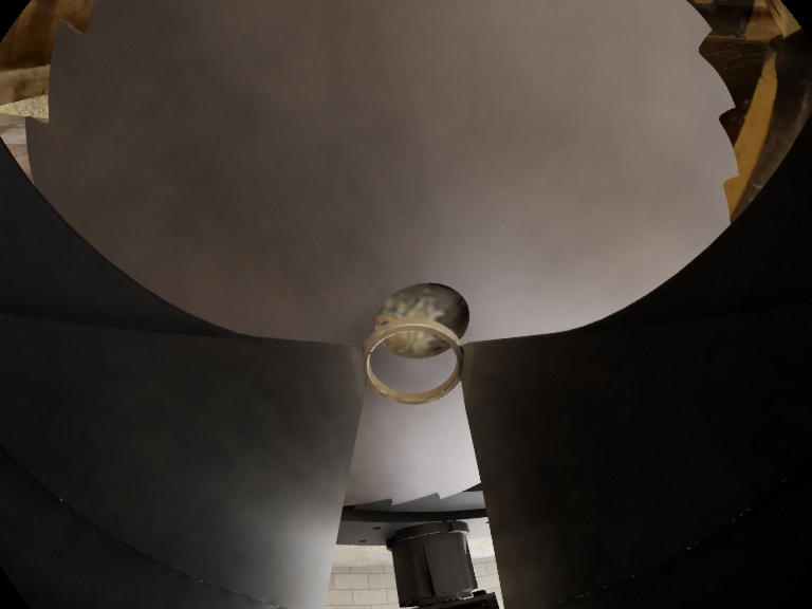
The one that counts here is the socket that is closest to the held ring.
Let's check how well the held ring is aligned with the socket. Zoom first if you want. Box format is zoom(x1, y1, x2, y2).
zoom(270, 210, 510, 450)
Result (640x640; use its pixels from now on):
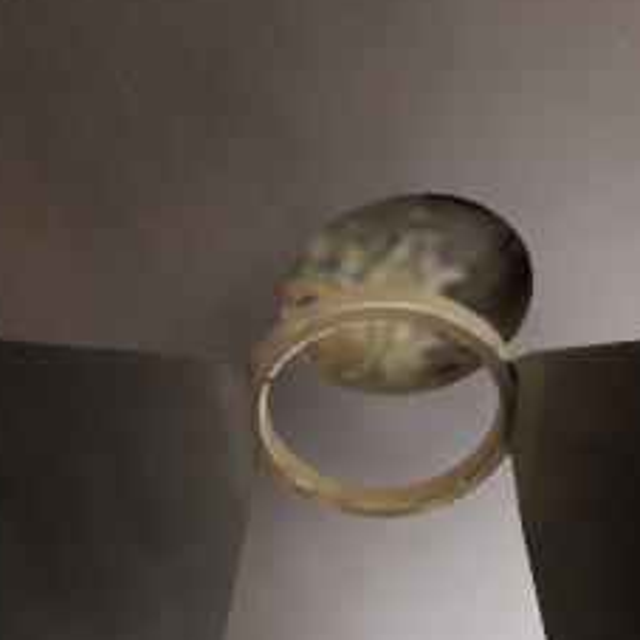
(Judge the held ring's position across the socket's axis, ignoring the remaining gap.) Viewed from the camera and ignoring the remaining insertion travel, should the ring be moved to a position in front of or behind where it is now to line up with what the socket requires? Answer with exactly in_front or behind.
in_front
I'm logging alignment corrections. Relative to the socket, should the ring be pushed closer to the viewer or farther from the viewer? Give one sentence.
It should be pushed closer to the viewer.
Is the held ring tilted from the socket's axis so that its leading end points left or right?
right
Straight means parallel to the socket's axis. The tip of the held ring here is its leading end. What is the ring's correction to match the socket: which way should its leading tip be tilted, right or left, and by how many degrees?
Left, 7 degrees
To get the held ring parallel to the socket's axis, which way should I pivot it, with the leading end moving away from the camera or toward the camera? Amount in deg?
toward, 7°
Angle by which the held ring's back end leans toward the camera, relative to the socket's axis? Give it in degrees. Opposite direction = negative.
7
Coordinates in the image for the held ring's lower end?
(382, 403)
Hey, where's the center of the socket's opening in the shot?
(410, 303)
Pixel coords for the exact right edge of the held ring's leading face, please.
(519, 379)
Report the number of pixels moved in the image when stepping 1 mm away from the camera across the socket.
6.5
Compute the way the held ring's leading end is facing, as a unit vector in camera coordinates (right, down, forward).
[0.01, -0.49, 0.87]
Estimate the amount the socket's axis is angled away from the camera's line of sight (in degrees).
40°
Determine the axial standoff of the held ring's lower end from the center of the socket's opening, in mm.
12.8 mm
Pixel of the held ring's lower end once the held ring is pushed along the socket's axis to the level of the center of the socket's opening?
(366, 328)
